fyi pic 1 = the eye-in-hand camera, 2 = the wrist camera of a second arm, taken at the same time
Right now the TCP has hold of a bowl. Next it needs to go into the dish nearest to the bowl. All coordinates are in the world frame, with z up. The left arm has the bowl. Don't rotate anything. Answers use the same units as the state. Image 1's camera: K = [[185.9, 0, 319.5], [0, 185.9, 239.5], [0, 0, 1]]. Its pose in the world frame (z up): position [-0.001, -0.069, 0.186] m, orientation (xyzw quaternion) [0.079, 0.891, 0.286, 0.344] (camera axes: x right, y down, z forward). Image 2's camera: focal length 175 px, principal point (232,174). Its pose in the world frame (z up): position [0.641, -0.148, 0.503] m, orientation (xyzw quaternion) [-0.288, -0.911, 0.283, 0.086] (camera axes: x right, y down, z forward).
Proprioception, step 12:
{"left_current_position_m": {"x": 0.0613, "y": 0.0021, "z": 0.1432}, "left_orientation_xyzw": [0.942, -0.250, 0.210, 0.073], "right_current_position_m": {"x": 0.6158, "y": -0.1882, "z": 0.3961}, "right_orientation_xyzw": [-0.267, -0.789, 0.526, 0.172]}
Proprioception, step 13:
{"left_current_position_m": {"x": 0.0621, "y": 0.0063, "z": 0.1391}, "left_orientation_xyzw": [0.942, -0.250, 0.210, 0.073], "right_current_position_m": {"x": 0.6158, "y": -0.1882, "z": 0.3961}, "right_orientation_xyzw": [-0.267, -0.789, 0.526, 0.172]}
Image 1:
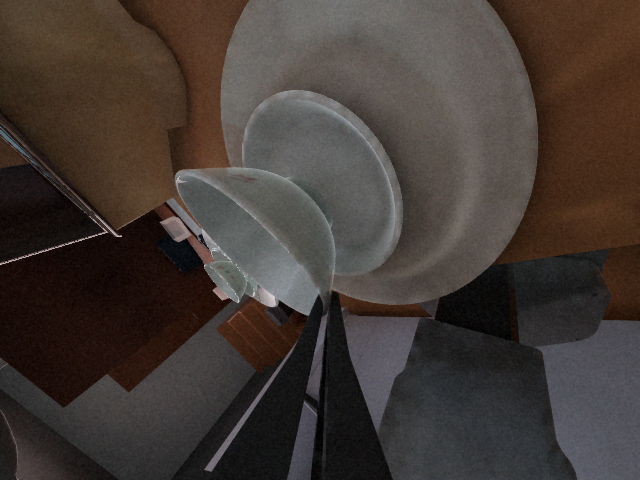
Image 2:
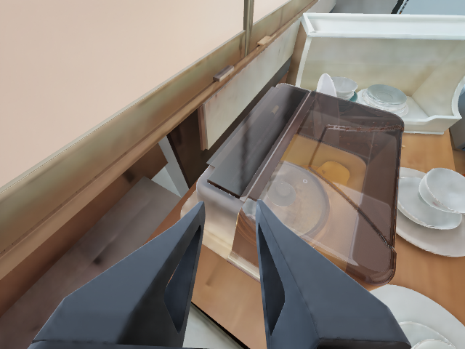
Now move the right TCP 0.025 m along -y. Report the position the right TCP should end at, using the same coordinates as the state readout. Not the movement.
{"x": 0.6158, "y": -0.2132, "z": 0.3961}

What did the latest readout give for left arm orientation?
[0.942, -0.250, 0.210, 0.073]
